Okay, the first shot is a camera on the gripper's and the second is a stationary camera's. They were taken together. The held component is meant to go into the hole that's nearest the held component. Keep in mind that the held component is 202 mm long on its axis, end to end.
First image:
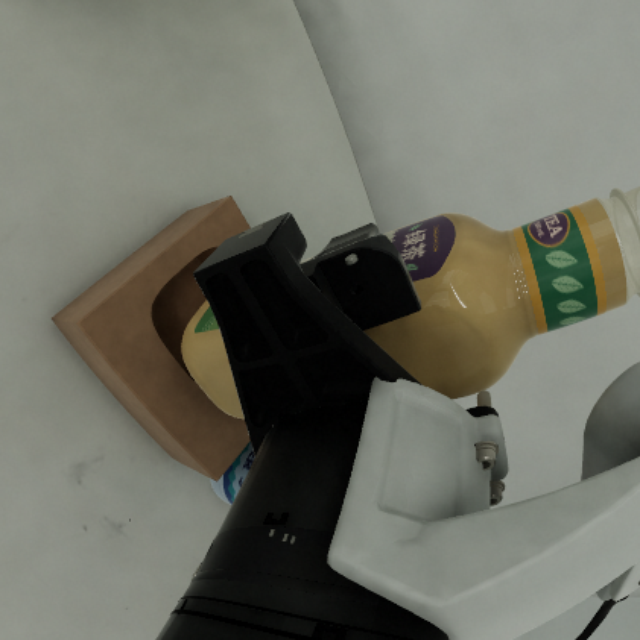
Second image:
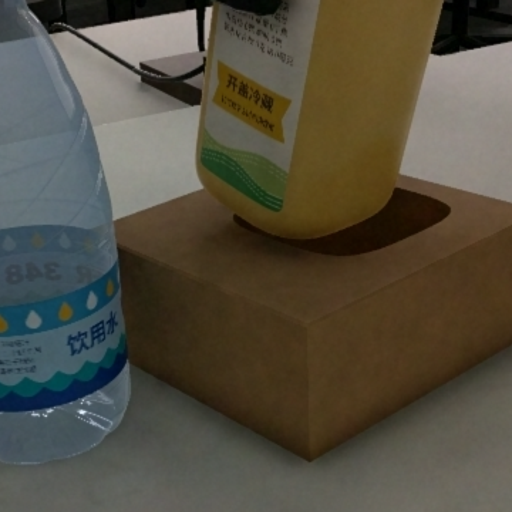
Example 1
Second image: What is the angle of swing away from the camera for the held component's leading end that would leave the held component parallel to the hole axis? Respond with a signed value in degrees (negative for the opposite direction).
-9
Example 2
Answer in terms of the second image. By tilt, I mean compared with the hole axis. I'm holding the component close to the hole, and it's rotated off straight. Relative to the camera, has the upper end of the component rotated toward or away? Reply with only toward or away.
toward
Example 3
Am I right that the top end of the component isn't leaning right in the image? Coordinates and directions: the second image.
No
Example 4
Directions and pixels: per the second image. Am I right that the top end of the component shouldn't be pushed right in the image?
Yes
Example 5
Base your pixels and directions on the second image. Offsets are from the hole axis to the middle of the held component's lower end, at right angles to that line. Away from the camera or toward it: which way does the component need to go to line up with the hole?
away
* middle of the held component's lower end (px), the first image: (227, 351)
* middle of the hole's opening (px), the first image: (216, 317)
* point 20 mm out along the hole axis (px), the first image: (239, 318)
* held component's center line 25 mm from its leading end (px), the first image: (265, 345)
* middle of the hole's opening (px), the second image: (340, 212)
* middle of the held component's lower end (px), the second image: (290, 192)
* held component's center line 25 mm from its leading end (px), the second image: (302, 130)
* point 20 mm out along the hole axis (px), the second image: (340, 160)
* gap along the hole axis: 9.4 mm
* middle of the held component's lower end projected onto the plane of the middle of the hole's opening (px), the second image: (291, 216)
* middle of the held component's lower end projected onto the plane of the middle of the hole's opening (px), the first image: (216, 350)
